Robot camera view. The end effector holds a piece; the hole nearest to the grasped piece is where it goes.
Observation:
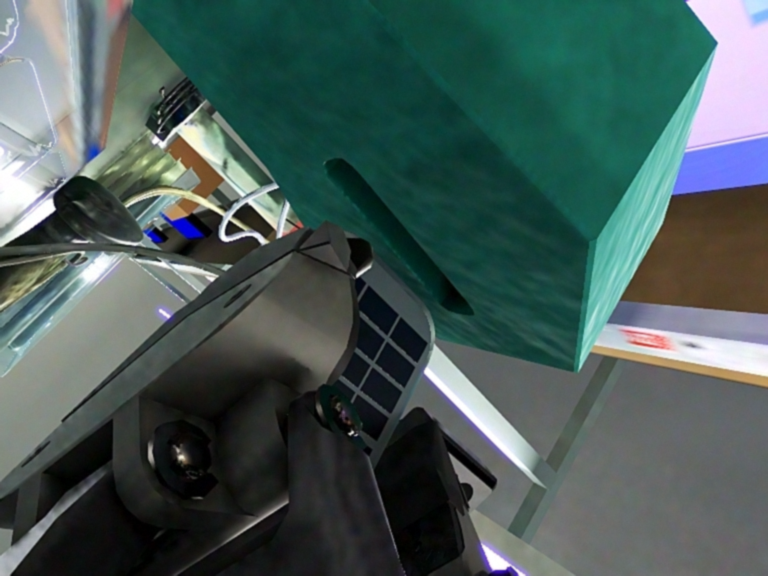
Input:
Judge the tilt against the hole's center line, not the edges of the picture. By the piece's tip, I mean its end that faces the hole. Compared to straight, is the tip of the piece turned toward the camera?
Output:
No

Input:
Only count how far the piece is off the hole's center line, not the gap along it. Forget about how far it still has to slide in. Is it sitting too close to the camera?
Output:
No

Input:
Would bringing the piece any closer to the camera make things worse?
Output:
No

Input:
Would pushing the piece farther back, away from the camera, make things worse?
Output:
Yes

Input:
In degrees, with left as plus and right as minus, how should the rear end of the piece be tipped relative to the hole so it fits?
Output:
+6.5°

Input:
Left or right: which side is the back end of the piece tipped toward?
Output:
Right

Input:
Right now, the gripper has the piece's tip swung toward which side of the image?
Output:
Left

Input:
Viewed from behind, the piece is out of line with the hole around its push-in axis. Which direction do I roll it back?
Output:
Counterclockwise

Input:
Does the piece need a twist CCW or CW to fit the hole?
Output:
It needs a 4.9° twist CCW.

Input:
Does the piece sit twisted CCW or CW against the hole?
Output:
It sits twisted 4.9° CW.
